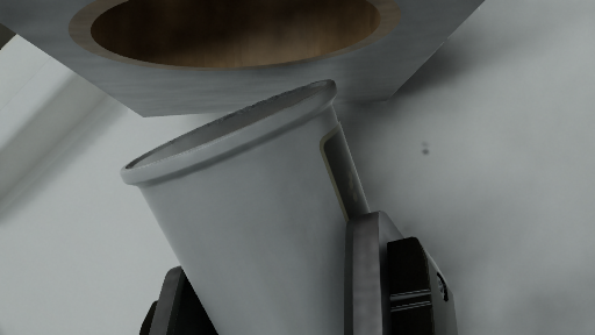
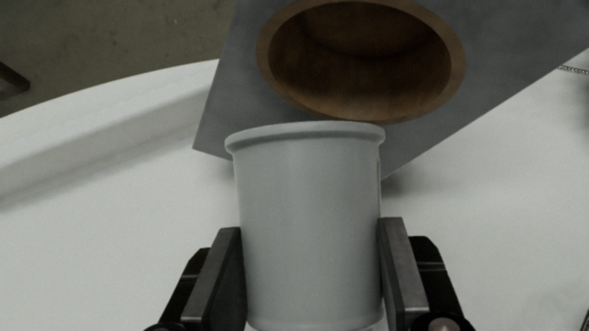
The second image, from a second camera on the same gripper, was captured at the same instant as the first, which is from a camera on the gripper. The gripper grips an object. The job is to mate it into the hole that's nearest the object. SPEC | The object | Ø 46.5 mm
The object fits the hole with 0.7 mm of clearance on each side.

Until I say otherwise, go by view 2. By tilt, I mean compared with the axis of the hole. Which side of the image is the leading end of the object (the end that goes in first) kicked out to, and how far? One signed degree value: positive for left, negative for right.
13°

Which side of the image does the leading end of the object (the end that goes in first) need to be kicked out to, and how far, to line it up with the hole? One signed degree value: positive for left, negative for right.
-13°

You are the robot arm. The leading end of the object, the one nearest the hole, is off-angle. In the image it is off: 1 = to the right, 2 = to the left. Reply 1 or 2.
2

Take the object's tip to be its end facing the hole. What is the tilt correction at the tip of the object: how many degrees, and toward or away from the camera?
19° away from the camera

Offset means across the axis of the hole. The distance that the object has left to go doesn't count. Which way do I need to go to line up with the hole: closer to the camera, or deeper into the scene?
Closer to the camera.

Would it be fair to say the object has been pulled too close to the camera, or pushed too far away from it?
pushed

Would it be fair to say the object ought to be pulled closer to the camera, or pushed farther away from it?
pulled

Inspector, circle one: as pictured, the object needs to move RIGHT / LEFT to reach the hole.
Right

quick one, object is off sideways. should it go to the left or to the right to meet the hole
to the right
